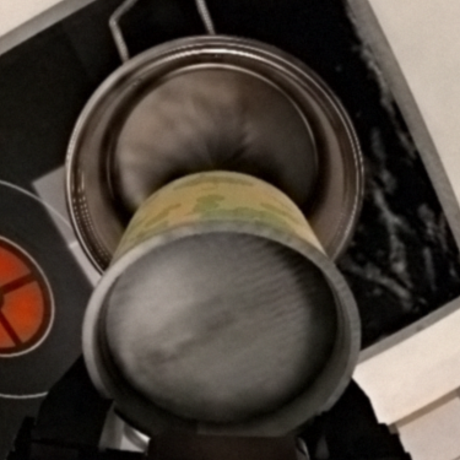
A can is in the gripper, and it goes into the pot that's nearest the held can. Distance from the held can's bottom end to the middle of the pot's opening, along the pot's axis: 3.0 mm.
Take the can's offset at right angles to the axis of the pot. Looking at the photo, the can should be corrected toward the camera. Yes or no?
Yes

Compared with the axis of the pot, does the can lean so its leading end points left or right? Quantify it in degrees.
0°

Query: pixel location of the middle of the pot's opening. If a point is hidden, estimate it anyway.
(214, 190)

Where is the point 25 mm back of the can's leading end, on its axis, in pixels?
(219, 299)

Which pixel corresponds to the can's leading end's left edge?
(120, 266)

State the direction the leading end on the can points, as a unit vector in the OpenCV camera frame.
[-0.01, -0.09, 1.00]

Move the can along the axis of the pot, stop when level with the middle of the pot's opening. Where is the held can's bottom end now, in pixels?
(218, 263)

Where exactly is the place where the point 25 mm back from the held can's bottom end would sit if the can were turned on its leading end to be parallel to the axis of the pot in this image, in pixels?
(219, 299)
